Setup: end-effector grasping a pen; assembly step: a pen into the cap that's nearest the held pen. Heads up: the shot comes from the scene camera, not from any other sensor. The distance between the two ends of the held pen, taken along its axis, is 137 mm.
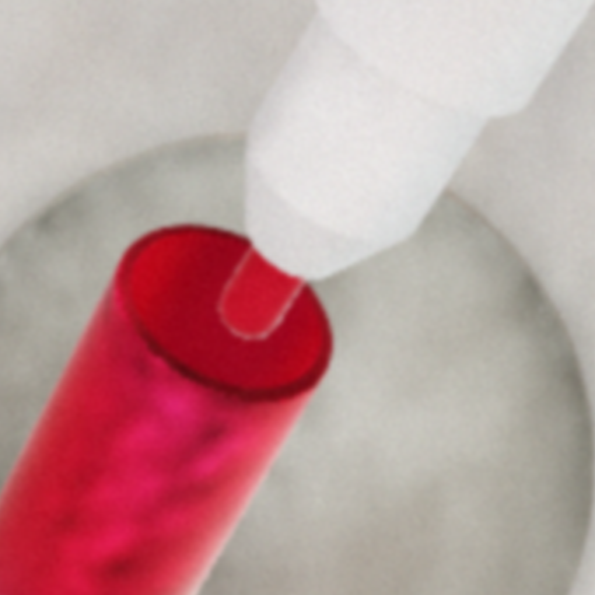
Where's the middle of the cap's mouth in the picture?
x=227, y=308
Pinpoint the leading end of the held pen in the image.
x=239, y=325
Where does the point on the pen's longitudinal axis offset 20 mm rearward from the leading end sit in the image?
x=389, y=87
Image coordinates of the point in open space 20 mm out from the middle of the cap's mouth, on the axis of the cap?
x=346, y=91
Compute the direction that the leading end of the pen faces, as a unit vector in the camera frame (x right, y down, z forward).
[-0.45, 0.78, 0.44]
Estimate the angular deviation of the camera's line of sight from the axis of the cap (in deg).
49 degrees
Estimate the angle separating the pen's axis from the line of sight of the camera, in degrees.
56 degrees
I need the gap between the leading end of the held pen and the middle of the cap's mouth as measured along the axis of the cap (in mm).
4.3 mm
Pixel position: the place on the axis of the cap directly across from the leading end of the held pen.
x=251, y=263
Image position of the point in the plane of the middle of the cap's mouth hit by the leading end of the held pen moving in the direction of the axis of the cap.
x=213, y=370
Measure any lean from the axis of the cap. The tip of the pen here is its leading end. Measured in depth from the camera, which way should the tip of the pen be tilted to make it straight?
Away from the camera
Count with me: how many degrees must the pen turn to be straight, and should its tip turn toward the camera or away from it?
7 degrees, away from the camera.
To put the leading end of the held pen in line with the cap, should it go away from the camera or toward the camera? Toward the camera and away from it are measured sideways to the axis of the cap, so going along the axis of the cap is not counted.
away
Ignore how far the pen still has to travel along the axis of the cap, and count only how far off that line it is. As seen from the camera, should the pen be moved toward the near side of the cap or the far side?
far
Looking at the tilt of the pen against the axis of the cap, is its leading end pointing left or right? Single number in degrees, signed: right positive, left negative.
-3
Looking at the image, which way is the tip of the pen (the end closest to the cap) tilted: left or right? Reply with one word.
left
